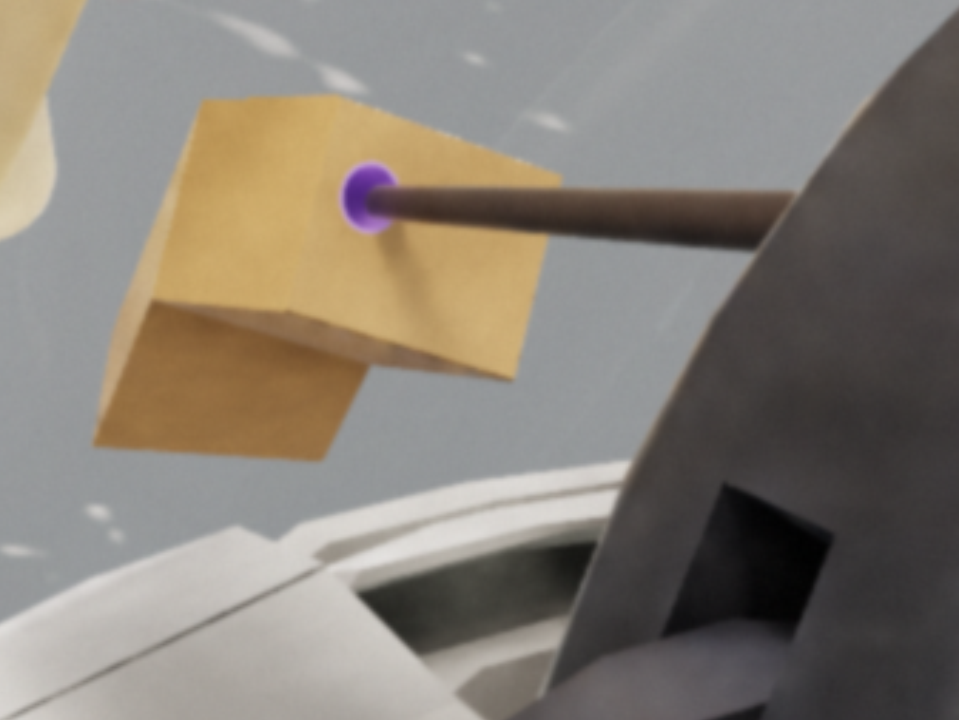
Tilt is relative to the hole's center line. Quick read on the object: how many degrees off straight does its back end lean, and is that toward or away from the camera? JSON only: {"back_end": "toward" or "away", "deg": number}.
{"back_end": "toward", "deg": 2.6}
